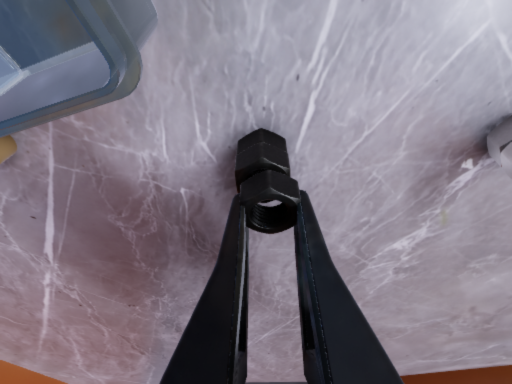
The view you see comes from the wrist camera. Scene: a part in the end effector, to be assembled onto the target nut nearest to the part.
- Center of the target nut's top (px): x=263, y=183
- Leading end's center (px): x=269, y=192
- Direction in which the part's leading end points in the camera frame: [0.00, -0.68, 0.74]
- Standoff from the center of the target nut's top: 3.6 mm
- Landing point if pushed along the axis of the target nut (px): x=269, y=187
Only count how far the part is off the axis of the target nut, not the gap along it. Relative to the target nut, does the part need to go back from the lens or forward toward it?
Forward toward the lens, 2.1 mm.
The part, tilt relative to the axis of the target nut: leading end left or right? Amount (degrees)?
0 degrees
